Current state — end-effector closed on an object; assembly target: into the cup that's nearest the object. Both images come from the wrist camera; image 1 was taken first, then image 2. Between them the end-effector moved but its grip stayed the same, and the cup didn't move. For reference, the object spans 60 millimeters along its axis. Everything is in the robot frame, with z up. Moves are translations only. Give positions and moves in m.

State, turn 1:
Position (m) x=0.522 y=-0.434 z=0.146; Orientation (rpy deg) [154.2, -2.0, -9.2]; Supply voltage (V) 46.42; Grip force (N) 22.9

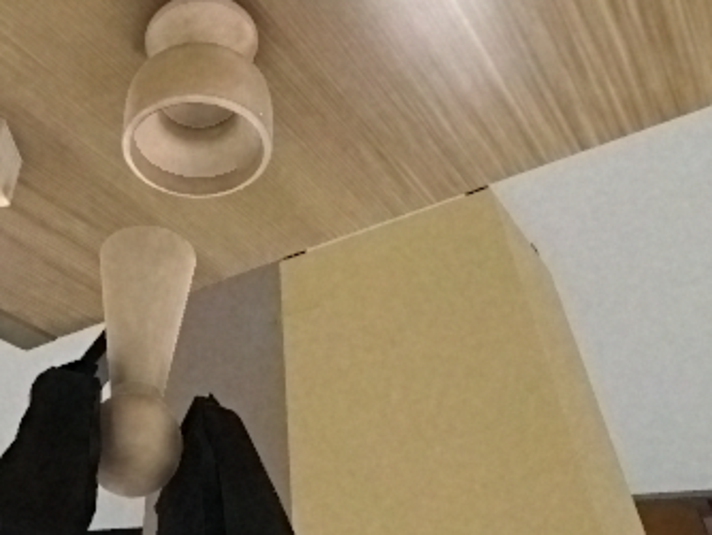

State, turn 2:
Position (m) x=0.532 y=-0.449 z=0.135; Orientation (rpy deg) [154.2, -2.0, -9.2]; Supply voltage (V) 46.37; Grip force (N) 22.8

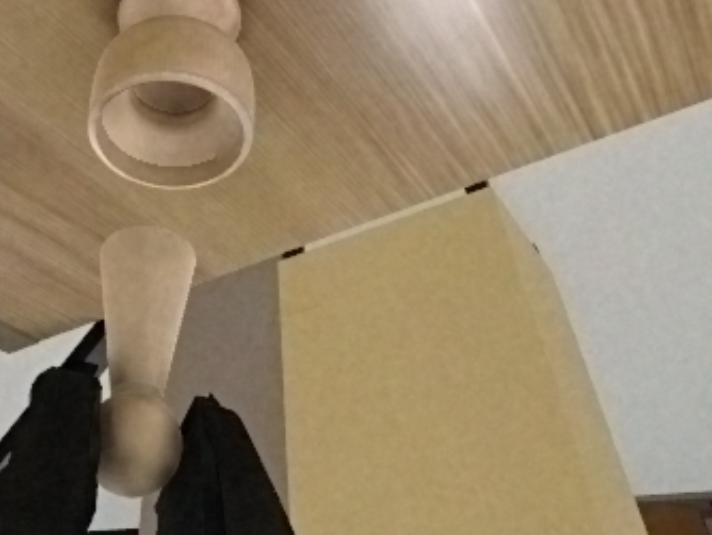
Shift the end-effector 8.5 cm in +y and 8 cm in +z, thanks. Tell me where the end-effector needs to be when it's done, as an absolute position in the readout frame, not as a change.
x=0.532 y=-0.364 z=0.215
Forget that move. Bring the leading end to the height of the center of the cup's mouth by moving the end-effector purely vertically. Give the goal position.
x=0.532 y=-0.449 z=0.098
